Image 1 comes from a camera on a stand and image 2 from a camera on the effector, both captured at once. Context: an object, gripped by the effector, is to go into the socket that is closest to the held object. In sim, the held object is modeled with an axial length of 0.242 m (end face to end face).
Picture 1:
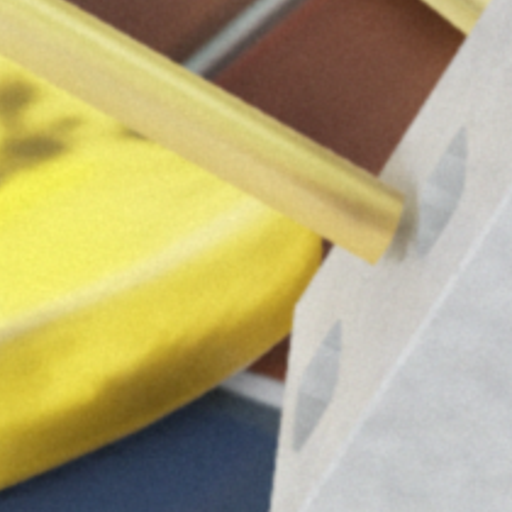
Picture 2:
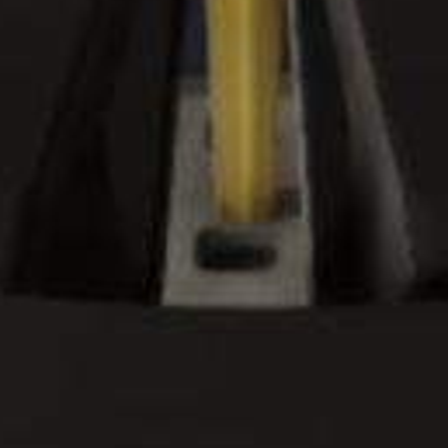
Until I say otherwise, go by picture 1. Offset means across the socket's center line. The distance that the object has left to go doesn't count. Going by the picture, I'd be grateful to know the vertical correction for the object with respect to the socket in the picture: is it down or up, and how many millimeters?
Up, 5.3 mm

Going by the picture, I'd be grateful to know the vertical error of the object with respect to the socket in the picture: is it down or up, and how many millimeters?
Down, 5.3 mm

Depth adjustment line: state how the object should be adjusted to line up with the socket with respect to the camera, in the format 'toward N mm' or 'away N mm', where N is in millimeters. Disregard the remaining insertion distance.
toward 5.0 mm

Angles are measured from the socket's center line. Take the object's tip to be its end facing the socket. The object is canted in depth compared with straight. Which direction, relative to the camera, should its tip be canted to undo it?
Away from the camera

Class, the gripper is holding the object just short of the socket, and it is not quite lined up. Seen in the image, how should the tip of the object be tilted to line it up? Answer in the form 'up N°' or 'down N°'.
up 5°

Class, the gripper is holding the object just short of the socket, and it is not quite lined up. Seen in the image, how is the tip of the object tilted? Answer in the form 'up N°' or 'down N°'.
down 5°

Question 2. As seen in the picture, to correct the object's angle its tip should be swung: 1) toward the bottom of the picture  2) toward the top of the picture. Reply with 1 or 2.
2
